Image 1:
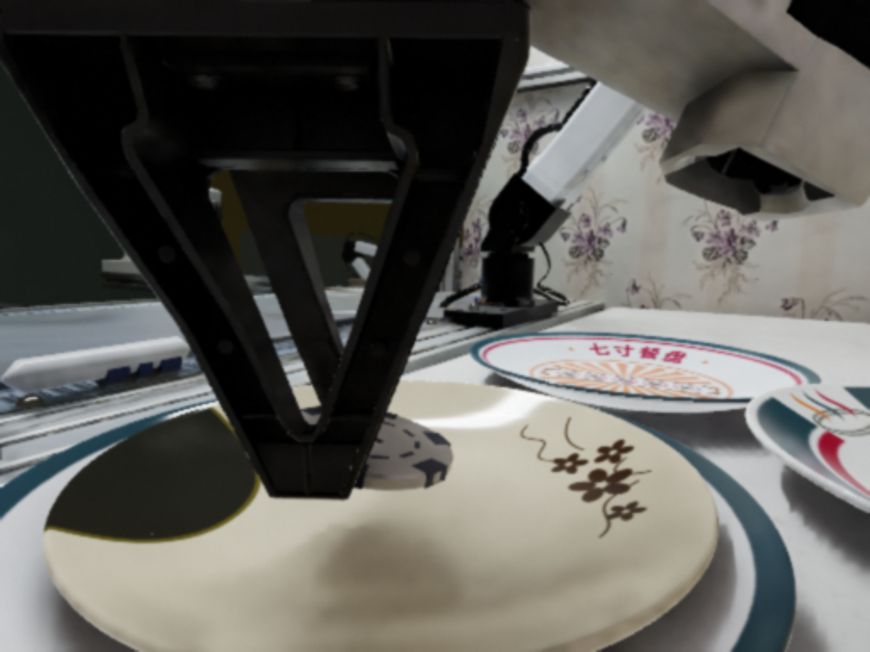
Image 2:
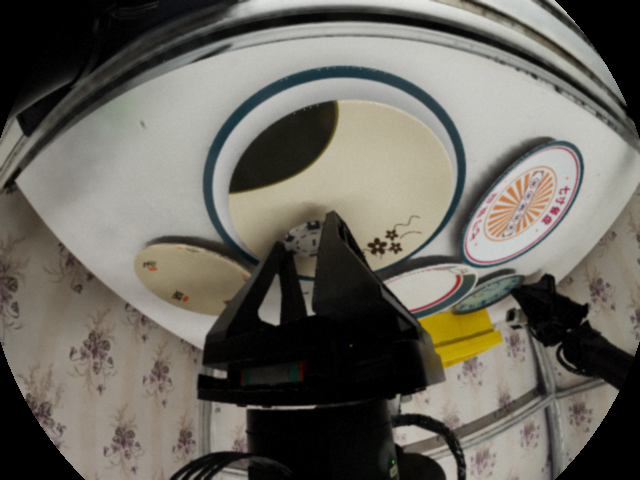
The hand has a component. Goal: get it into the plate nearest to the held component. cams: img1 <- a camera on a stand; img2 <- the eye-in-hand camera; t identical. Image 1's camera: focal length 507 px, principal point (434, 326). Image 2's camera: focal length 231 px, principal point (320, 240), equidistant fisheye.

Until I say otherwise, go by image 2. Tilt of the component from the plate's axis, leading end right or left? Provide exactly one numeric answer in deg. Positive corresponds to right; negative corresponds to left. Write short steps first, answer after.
Leading end at (313, 238)
10 mm back along its center line: (315, 251)
If it were straight, that would be at (314, 250)
The difference has a component of 1.5 px right
At about 1.57 px/mm, that's 1.5 / 1.57 = 1.0 mm
Its back end leans asin(1.0 / 10) = 6° that way, so its leading end points left
Answer: -6
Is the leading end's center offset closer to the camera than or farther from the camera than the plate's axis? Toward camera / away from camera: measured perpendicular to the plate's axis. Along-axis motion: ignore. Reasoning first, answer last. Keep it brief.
Image 2: leading end at (313, 238), plate at (346, 216)
Image 1: leading end at (365, 449), plate at (396, 447)
Let g be the gap along the axis, d the offset away from image 2's camera, and s the offset to the right in image 2
s ≈ -24.0 mm
In image 2 it looks 9.7 mm out along the axis: 0.71 g + 0.7 d + 0.08 s = 9.7
In image 1 it looks -0.3 mm out along the axis: 0.93 g - 0.2 d + 0.31 s = -0.3
Solving: g = 9.2 mm, d = 7.2 mm
Answer: Farther
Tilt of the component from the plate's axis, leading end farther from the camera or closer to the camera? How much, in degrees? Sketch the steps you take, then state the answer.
Leading end at (313, 238)
10 mm back along its center line: (315, 251)
If it were straight, that would be at (314, 250)
The difference has a component of 1.5 px farther from the camera
At about 0.97 px/mm, that's 1.5 / 0.97 = 1.5 mm
Its back end leans asin(1.5 / 10) = 9° that way, so its leading end points closer to the camera
Answer: 9° closer
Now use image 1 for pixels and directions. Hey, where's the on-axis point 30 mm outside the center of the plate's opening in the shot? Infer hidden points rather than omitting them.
(397, 340)
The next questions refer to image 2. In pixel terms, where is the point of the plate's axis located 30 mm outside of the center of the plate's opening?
(354, 252)
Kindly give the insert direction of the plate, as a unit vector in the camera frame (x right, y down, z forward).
[-0.07, -0.76, 0.64]
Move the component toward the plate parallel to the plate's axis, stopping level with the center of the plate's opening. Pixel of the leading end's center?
(312, 228)
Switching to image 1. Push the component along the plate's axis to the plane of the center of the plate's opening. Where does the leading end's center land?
(365, 488)
